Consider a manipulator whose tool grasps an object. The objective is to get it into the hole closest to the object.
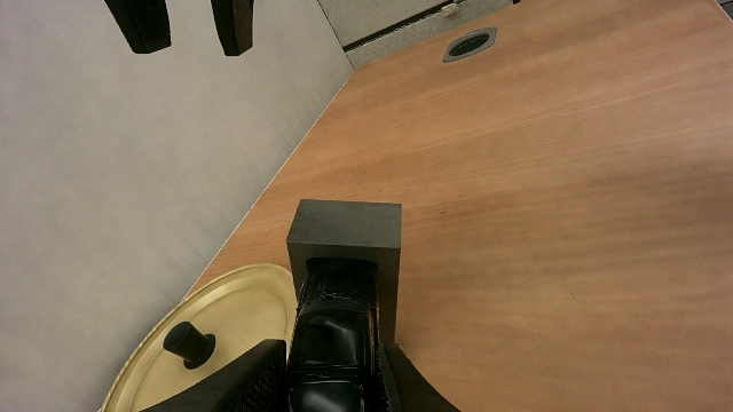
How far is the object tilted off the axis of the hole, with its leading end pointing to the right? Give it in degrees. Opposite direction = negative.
-4

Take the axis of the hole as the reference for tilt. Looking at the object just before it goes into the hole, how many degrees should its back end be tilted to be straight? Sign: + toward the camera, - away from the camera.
-5°

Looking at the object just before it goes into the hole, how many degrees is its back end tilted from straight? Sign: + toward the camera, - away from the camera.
+5°

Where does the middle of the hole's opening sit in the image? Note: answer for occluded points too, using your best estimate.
(342, 269)

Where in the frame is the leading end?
(340, 274)

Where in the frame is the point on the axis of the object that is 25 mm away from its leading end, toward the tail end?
(336, 326)

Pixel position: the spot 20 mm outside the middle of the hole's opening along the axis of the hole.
(334, 311)

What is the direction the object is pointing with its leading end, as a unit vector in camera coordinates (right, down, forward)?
[0.00, -0.56, 0.83]

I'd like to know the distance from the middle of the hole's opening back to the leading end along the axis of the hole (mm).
2.8

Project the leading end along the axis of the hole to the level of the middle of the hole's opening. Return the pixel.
(341, 269)
